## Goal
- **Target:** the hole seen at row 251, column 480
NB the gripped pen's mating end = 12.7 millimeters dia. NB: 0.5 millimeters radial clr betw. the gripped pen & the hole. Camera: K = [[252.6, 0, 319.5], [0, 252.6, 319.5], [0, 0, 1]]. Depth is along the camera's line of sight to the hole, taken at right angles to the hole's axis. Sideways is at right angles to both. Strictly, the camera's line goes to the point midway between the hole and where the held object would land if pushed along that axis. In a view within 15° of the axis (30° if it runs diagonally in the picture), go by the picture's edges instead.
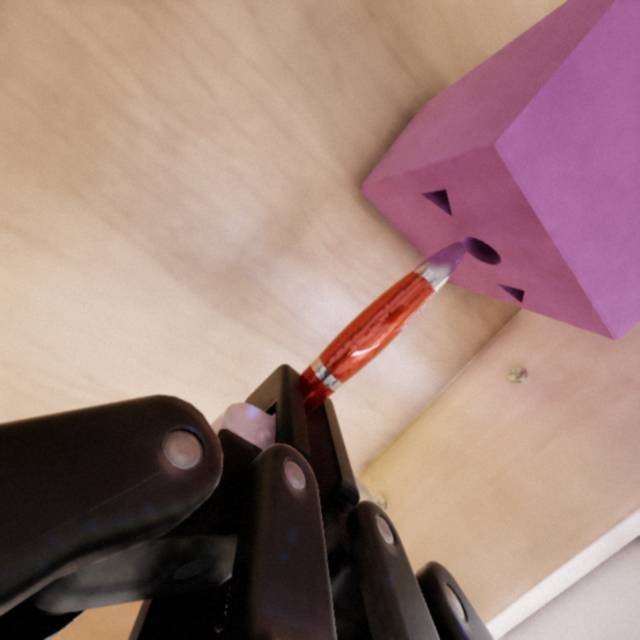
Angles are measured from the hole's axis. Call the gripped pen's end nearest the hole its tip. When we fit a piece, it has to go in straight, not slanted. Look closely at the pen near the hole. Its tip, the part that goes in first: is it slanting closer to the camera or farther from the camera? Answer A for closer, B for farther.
B

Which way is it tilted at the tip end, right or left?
right

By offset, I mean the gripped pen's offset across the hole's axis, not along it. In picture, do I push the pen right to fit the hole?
Yes

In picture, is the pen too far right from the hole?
No

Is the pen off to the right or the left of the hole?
It's off to the left.

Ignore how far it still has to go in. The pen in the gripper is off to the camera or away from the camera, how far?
To the camera, 8.9 mm.

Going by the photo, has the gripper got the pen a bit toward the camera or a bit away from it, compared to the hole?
A bit toward the camera, 8.9 mm.
